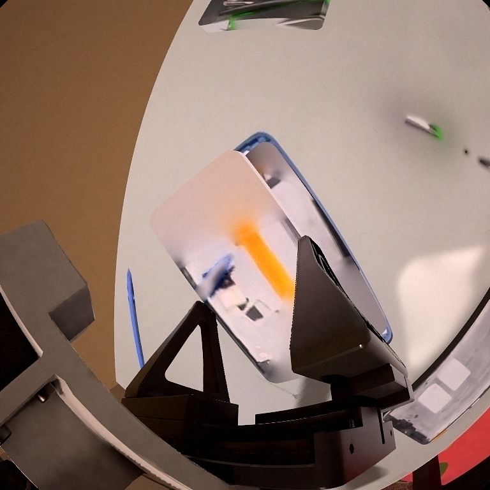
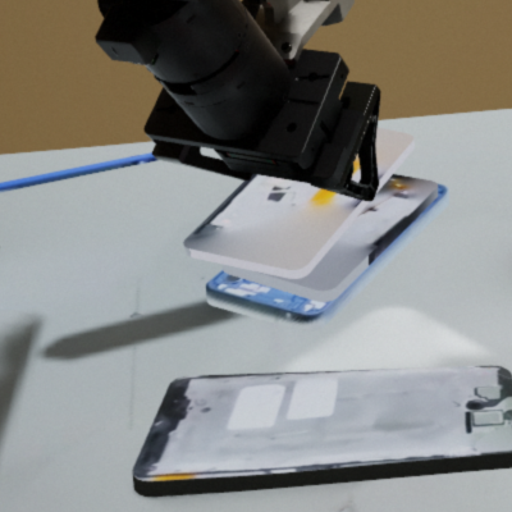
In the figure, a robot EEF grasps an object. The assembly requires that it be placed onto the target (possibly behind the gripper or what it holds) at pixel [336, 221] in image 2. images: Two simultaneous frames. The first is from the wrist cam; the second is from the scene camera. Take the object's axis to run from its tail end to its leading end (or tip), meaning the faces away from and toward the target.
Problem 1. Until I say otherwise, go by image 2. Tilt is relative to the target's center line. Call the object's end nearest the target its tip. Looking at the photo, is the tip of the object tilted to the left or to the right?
To the right.
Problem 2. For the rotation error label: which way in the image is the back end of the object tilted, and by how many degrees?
Left, 6°
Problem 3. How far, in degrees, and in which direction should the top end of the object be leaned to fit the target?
6° to the right
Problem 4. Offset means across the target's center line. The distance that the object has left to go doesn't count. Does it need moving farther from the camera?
No.
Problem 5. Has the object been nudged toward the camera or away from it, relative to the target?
Away from it
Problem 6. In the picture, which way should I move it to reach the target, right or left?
right
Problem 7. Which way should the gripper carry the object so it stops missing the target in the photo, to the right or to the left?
It should carry it to the right.
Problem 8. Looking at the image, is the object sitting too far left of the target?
Yes
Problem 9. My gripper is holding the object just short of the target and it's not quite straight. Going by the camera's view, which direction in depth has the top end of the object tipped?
Toward the camera
